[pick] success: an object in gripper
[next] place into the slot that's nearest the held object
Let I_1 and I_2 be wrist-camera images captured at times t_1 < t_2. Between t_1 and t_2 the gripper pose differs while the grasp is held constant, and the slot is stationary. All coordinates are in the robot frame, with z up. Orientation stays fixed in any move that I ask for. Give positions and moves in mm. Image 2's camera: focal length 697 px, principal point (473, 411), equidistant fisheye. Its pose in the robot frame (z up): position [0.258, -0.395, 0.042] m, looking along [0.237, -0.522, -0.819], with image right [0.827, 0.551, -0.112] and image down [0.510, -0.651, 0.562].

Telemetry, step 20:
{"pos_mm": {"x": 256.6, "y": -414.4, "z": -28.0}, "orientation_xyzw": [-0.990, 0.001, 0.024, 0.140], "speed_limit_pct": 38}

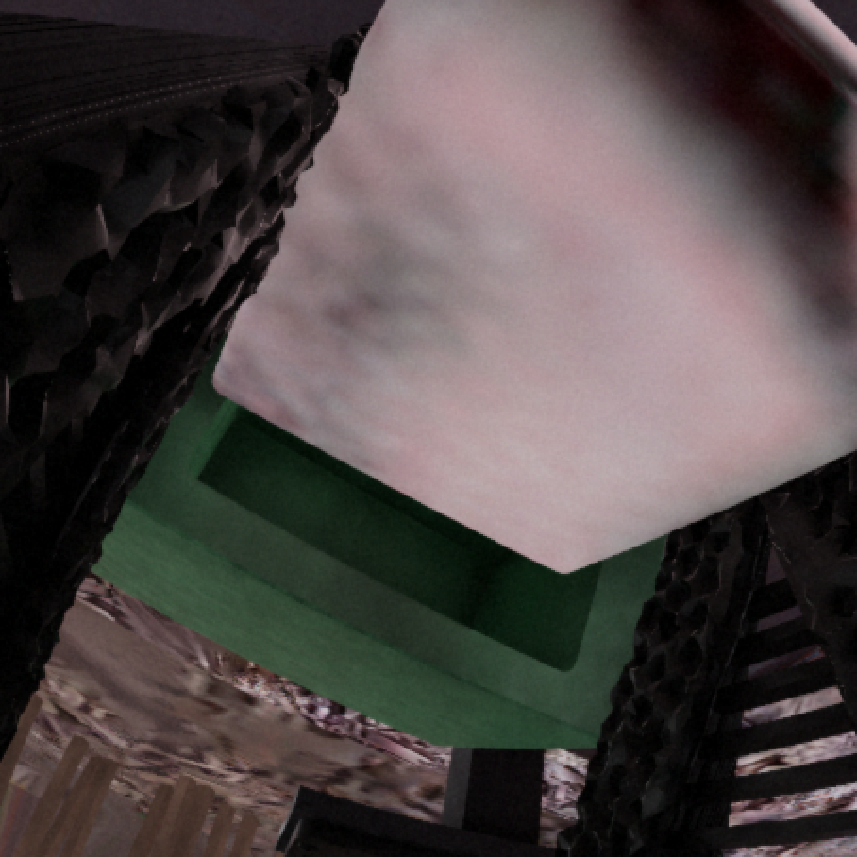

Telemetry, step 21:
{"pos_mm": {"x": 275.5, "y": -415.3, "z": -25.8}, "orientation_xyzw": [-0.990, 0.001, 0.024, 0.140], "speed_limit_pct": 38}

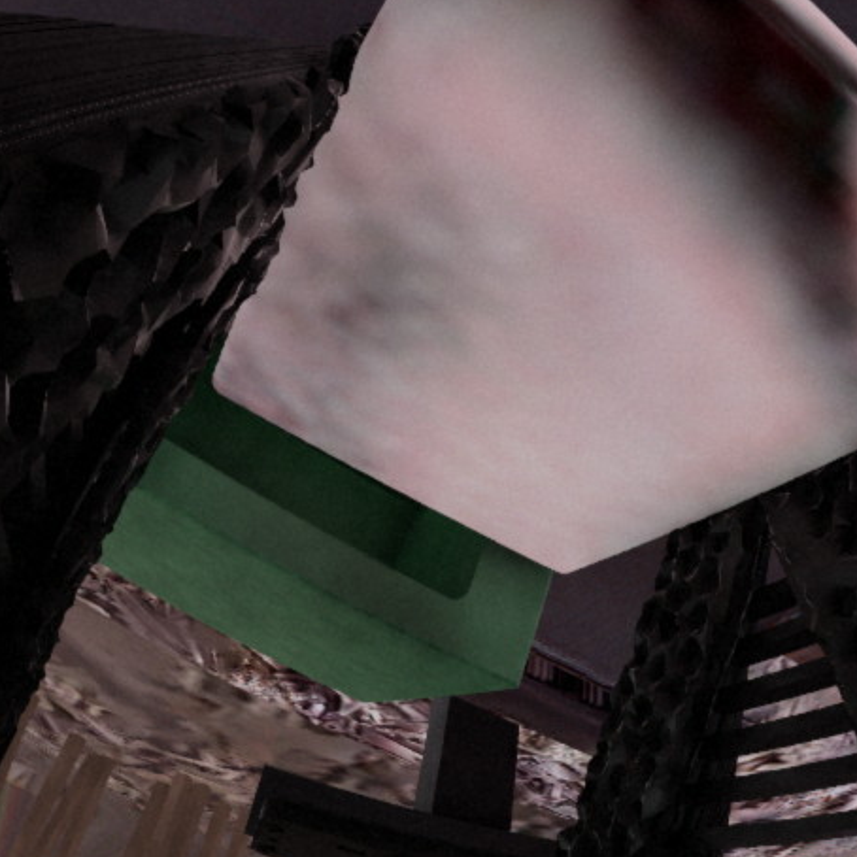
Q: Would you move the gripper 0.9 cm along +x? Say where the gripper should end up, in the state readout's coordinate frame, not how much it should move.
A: {"x": 284.5, "y": -415.3, "z": -25.8}
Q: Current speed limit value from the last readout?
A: 38%
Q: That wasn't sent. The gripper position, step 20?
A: {"x": 256.6, "y": -414.4, "z": -28.0}
